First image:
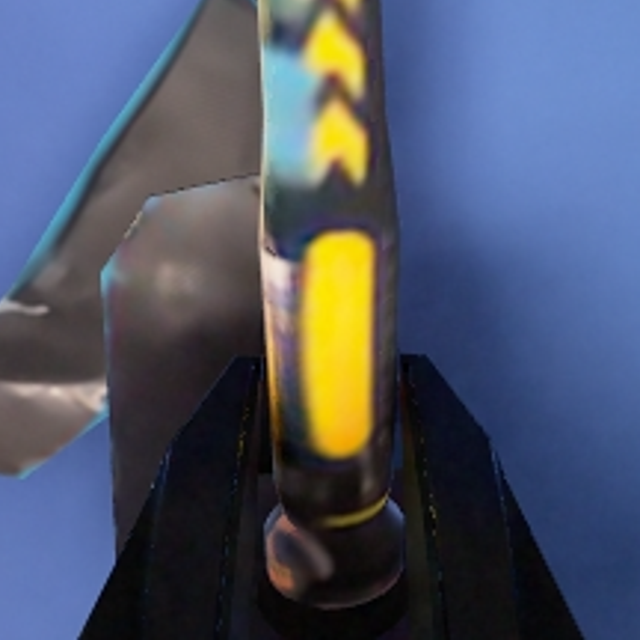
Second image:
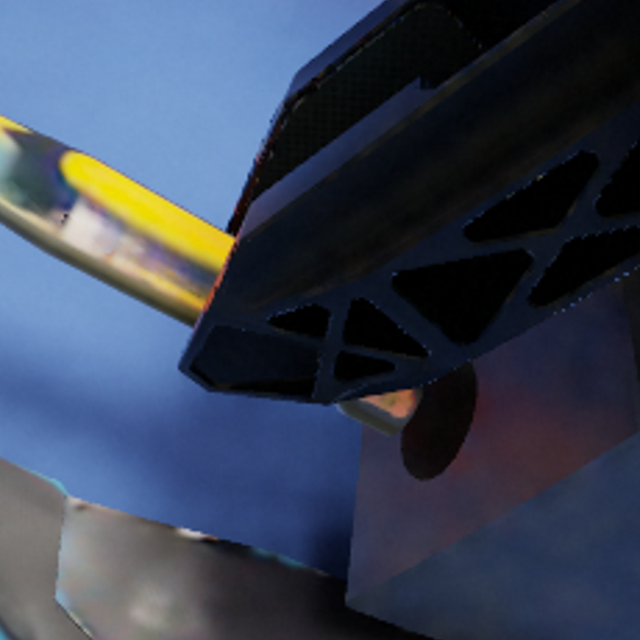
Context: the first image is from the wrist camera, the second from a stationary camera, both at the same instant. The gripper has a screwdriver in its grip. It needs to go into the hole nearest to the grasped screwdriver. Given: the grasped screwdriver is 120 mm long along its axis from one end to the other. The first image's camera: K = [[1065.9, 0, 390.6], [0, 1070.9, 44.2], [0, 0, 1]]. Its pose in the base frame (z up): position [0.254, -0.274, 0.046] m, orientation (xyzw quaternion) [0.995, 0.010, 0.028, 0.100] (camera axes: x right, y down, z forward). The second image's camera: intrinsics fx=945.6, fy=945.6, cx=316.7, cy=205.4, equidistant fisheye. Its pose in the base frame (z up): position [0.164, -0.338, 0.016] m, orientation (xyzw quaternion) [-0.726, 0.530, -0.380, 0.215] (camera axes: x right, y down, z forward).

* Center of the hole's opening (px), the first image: [336, 587]
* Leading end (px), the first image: [335, 563]
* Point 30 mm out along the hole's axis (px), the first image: [327, 433]
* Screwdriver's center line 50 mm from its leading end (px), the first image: [326, 259]
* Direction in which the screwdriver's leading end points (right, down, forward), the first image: [0.00, 0.91, 0.42]
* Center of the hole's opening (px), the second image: [438, 415]
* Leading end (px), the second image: [403, 381]
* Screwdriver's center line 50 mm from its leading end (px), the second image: [94, 219]
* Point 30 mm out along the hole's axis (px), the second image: [270, 328]
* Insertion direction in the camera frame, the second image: [0.82, 0.49, 0.29]
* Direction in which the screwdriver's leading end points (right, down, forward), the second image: [0.84, 0.48, 0.26]
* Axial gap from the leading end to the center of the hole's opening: 8.7 mm
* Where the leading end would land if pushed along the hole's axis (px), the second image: [449, 405]
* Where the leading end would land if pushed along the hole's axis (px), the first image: [338, 605]
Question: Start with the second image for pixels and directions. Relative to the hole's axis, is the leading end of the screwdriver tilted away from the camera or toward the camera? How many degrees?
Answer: Toward, 2 deg
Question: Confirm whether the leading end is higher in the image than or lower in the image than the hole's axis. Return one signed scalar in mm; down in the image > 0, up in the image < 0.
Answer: -2.2
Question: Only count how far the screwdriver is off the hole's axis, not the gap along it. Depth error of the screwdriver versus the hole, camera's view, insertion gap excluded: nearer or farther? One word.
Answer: nearer
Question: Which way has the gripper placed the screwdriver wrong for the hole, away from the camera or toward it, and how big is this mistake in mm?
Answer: Toward the camera, 1.8 mm.
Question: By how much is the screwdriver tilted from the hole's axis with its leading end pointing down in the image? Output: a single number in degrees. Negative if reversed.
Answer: -1
